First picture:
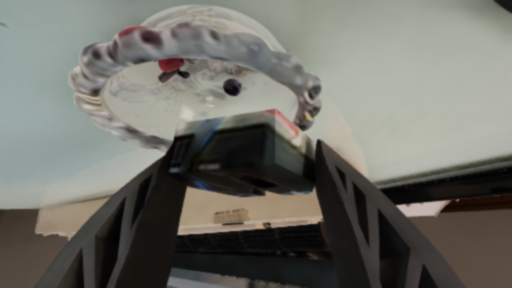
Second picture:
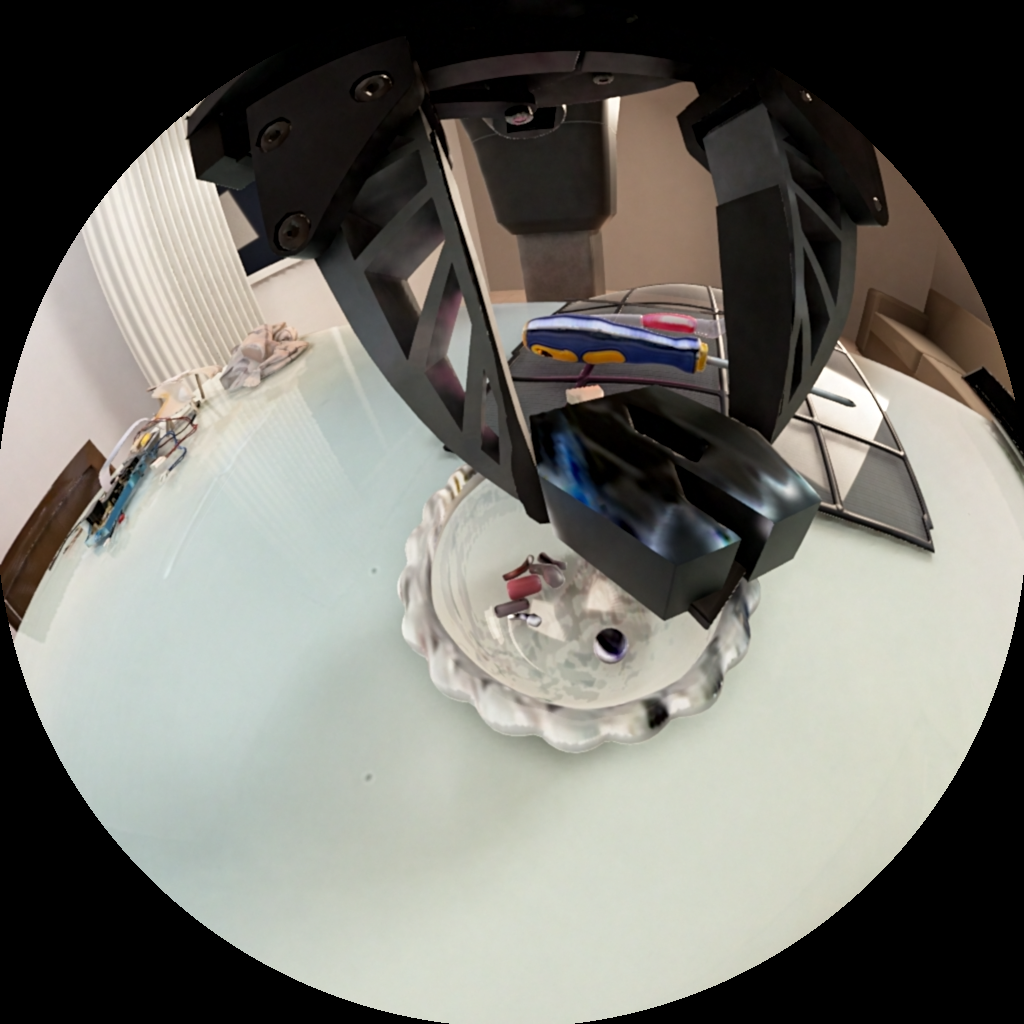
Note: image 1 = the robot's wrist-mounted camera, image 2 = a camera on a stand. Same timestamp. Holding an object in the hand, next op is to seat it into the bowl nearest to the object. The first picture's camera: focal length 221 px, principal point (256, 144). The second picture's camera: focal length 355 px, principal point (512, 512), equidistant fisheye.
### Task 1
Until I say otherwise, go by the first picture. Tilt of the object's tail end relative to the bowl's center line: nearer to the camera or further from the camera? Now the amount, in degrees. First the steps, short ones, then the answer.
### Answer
If it were straight, the object would be seen about 70° from end-on
It's seen about 67° from end-on
Its tail end leans 70 - 67 = 3° nearer to the camera, so its leading end points further from the camera
Answer: Nearer, 3°
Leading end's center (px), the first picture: (253, 144)
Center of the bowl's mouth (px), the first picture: (210, 125)
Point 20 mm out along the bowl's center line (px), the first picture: (208, 174)
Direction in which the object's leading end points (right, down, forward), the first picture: [0.00, -0.92, 0.39]
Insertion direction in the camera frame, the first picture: [-0.04, -0.94, 0.34]
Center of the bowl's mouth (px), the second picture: (580, 540)
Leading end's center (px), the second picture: (659, 512)
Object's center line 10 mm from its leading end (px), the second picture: (664, 477)
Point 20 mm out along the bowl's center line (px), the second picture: (579, 477)
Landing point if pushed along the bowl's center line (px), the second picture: (653, 536)
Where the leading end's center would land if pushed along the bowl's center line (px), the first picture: (252, 125)
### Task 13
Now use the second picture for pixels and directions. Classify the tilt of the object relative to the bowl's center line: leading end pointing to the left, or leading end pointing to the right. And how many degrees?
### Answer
Right, 3°
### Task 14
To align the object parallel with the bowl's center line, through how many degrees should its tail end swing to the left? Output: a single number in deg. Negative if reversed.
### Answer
-3
